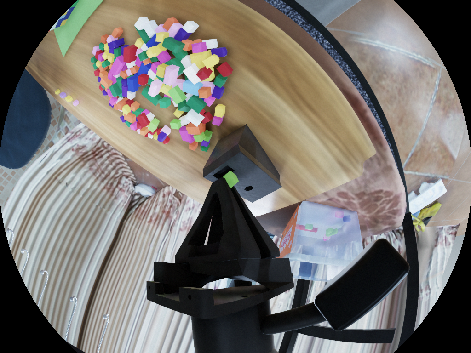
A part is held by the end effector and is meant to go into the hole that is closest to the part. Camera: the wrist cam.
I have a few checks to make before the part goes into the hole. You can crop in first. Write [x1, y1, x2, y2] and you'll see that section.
[180, 120, 280, 220]
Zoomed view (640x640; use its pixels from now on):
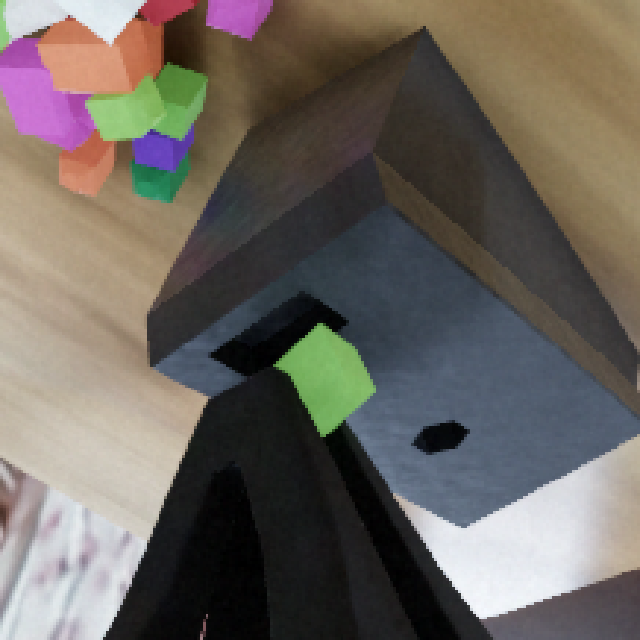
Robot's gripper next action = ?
Tilt the part's rear end 8.8° left and 10.3° away from the camera, pivoting on its leading end. Move the part 2 mm left. Then push it straight in.
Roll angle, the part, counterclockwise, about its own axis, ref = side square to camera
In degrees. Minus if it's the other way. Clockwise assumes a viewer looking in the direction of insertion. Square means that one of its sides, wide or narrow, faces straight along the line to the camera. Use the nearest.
25.8
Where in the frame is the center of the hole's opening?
x=278, y=338
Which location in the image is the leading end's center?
x=298, y=371
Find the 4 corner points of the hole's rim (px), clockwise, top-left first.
x=207, y=355, x=303, y=289, x=350, y=322, x=256, y=383
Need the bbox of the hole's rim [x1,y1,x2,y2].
[207, 289, 350, 383]
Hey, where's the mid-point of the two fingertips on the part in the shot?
x=267, y=396
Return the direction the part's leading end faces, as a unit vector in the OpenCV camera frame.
[-0.31, -0.63, 0.71]
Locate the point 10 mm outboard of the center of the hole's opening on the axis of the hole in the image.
x=287, y=392
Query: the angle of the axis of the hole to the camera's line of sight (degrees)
51.2°
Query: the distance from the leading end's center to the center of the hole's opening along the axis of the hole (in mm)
7 mm
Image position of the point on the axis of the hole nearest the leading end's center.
x=284, y=374
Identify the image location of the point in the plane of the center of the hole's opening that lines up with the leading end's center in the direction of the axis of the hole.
x=291, y=335
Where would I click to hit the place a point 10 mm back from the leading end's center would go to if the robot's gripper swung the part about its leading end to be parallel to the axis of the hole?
x=308, y=428
